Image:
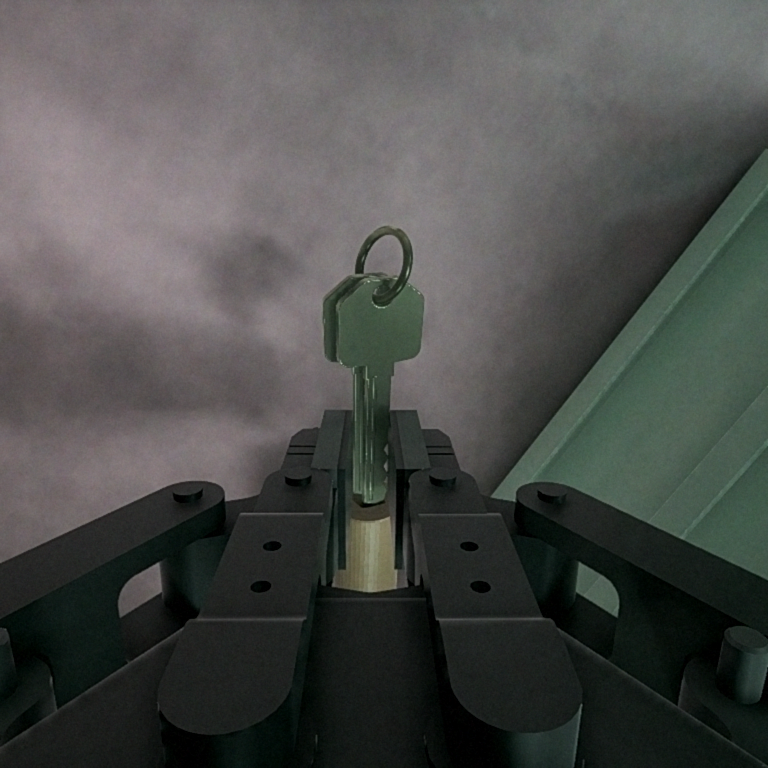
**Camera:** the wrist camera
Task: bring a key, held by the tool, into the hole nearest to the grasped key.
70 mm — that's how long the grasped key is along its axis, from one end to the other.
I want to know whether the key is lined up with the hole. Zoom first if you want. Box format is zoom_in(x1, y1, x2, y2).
zoom_in(260, 400, 470, 610)
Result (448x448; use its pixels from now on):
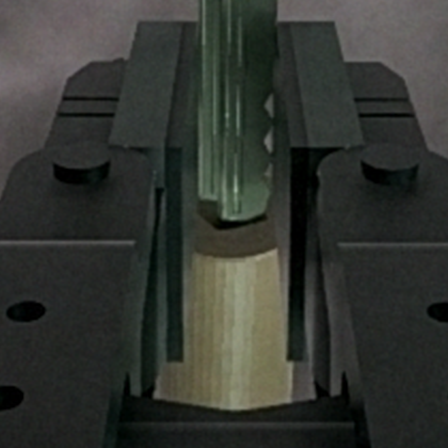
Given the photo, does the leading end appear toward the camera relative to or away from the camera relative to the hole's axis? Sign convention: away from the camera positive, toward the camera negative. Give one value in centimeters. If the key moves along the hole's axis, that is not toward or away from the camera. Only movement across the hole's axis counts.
-0.84
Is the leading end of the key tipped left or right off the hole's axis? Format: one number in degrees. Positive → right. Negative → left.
+1
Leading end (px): x=231, y=207
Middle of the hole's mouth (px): x=228, y=210
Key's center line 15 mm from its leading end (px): x=233, y=105
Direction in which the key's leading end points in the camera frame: [-0.03, 0.88, 0.47]
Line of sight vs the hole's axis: 52 deg
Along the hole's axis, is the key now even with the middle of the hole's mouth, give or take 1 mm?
No
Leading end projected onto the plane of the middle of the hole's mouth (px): x=229, y=252
